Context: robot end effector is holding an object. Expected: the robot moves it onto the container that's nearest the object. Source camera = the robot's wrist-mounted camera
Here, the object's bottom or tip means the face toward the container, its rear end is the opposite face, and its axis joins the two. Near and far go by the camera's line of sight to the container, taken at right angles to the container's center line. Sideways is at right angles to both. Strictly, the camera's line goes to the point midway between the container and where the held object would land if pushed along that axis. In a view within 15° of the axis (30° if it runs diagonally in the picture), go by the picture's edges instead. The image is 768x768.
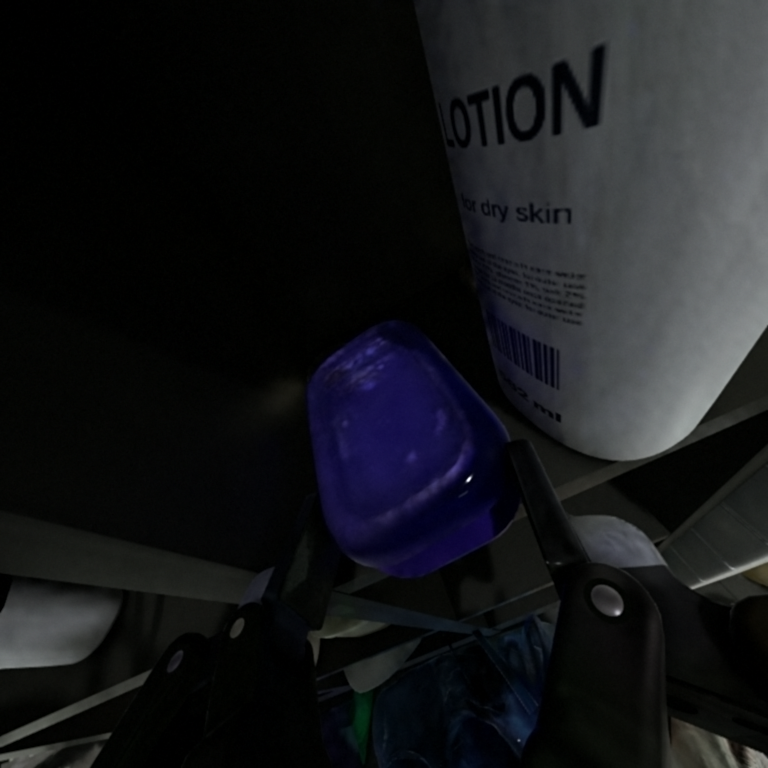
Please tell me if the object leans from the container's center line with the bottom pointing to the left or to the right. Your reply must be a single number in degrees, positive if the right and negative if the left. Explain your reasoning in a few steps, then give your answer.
Bottom at (384, 414)
10 mm back along its center line: (373, 402)
If it were straight, that would be at (375, 401)
The difference has a component of 2.1 px to the left
At about 2.4 px/mm, that's 2.1 / 2.4 = 0.9 mm
Its rear end leans asin(0.9 / 10) = 5° that way, so its bottom points to the right
Answer: 5
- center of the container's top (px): (404, 440)
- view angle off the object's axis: 44°
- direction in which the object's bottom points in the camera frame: [0.48, 0.58, 0.66]
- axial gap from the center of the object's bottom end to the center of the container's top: 24.0 mm
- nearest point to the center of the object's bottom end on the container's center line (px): (385, 413)
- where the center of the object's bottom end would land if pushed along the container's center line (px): (404, 441)
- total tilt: 5°
